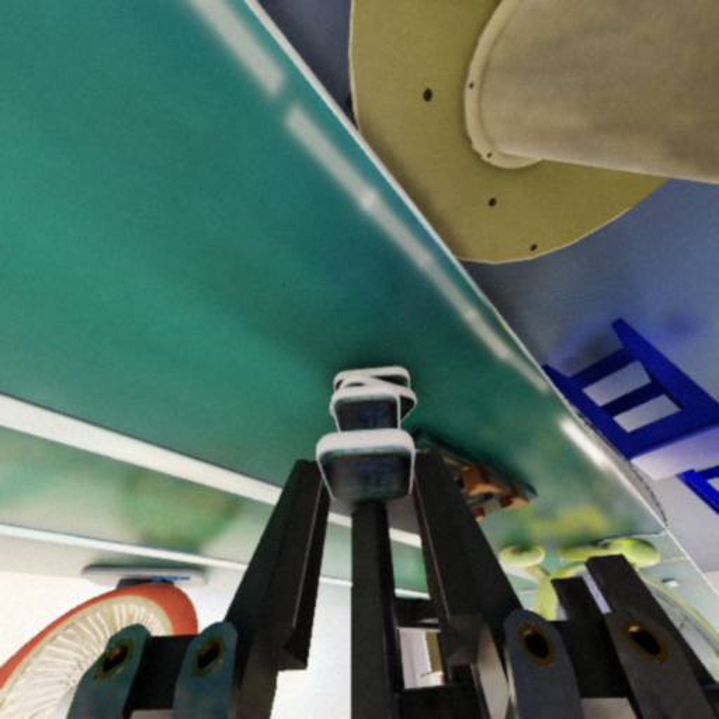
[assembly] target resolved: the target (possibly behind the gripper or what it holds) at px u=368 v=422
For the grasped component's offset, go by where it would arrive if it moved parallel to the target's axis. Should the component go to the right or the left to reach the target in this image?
The right

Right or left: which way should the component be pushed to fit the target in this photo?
It should be pushed to the right.

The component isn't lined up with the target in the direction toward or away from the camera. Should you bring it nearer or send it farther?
Farther
